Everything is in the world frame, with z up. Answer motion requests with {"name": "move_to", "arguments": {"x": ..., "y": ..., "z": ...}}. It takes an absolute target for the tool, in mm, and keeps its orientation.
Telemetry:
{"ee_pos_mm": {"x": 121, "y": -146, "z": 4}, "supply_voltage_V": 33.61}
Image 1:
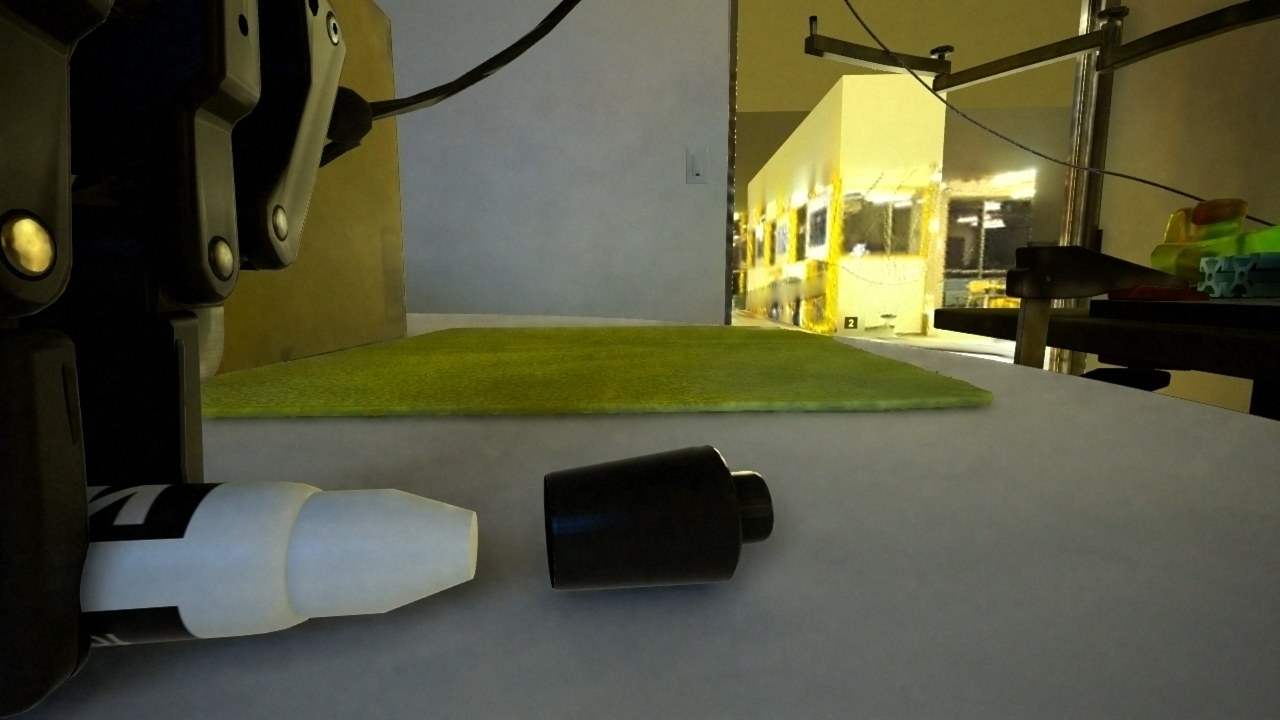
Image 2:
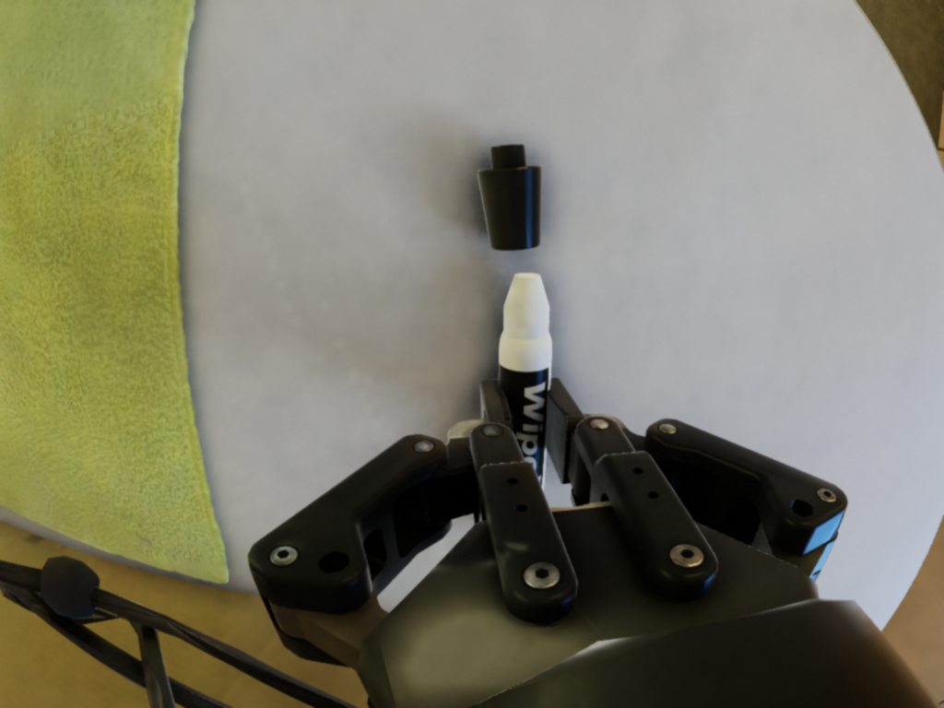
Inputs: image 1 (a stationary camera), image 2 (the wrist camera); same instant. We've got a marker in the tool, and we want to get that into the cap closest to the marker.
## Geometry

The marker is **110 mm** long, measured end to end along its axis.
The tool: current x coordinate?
121
